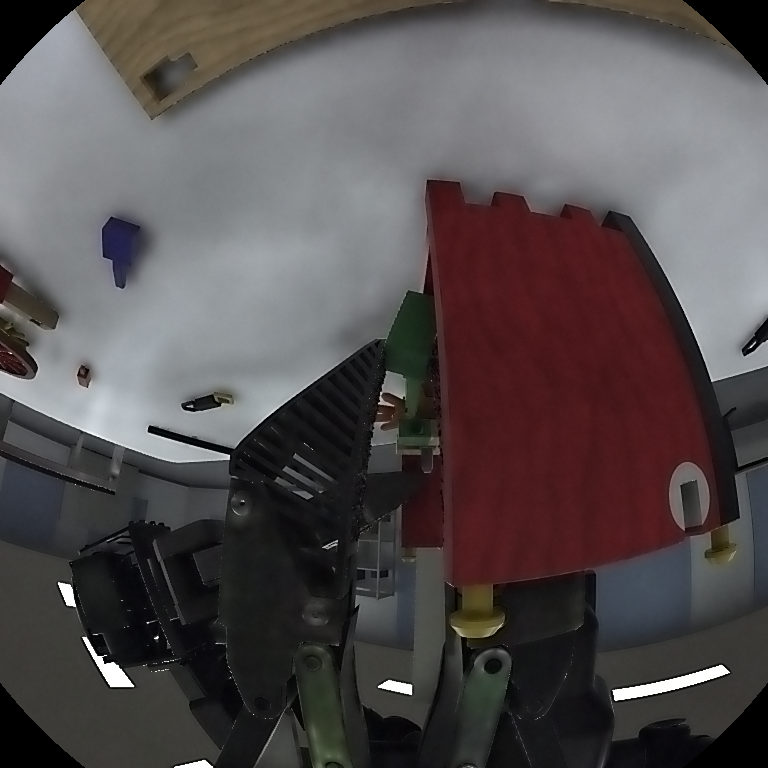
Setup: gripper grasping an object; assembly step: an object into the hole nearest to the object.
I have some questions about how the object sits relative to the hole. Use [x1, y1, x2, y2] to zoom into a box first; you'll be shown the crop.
[360, 350, 460, 450]
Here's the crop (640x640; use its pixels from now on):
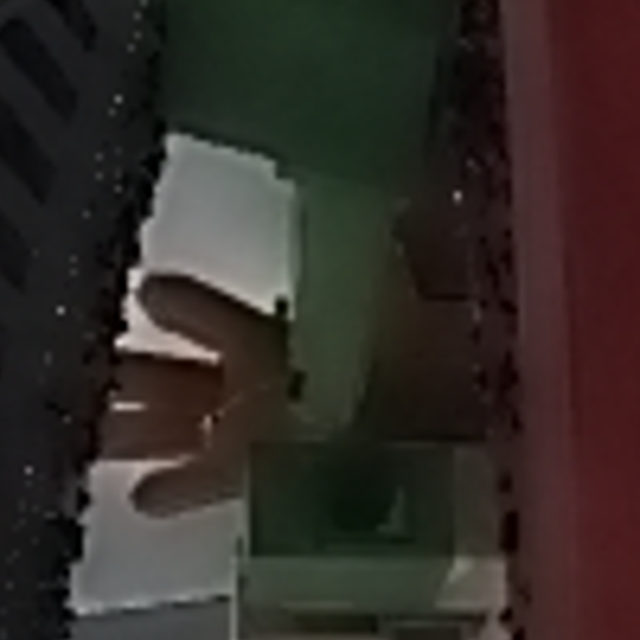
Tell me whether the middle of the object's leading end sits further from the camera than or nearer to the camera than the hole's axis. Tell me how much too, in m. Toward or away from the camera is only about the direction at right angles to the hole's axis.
0.0046 m further
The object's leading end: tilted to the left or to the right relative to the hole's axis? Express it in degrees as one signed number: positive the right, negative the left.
1
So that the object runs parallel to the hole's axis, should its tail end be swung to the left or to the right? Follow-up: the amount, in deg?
1 degree right
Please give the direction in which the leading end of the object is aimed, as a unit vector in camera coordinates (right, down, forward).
[0.01, 0.52, 0.85]
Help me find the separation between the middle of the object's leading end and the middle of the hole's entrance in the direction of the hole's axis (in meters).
0.0021
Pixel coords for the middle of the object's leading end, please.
(322, 419)
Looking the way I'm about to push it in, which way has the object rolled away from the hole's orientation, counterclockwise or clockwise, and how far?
Clockwise, 17°.
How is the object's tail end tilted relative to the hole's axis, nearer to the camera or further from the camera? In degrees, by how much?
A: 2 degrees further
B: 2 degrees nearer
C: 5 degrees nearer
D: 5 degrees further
D
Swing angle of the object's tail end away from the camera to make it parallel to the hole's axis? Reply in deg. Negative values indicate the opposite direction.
-5
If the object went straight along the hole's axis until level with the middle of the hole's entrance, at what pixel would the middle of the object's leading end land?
(320, 429)
